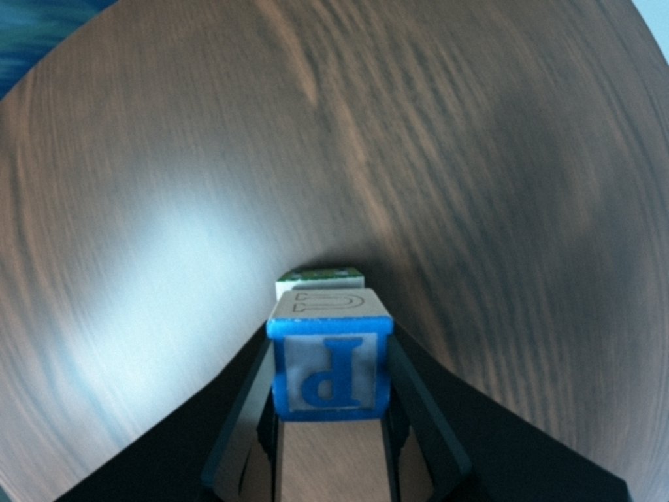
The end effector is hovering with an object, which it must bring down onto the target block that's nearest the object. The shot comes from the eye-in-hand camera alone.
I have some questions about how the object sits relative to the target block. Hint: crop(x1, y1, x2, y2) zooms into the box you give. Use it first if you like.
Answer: crop(240, 220, 420, 400)
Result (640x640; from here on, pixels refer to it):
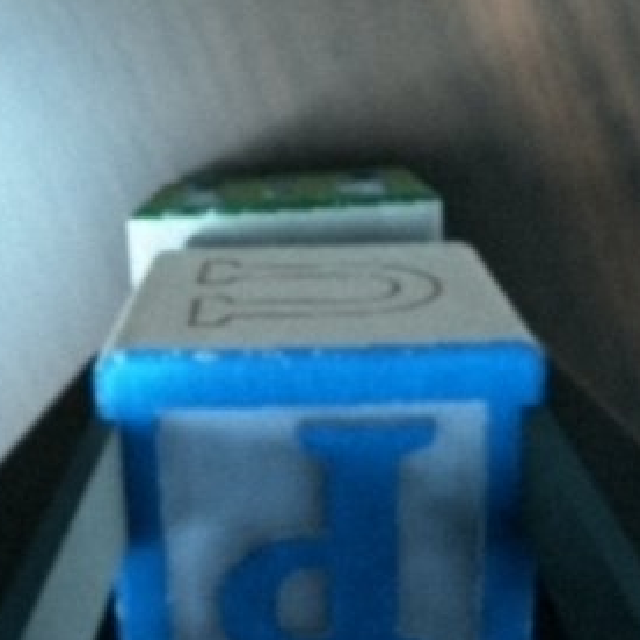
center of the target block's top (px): (293, 358)
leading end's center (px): (315, 398)
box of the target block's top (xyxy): [125, 191, 454, 512]
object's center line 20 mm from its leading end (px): (320, 489)
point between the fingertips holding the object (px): (317, 400)
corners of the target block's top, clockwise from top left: (125, 212), (439, 191), (454, 492), (155, 512)
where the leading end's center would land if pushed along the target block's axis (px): (314, 390)
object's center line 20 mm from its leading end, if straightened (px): (321, 471)
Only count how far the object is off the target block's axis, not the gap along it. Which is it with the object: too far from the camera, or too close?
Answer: Too far from the camera, 3 mm.
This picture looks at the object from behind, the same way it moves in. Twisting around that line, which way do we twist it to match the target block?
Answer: Counterclockwise.
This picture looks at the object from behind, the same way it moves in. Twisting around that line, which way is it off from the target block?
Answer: Clockwise.
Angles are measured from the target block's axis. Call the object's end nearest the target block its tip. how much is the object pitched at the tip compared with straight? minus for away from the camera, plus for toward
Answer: +4°
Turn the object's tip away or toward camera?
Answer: away
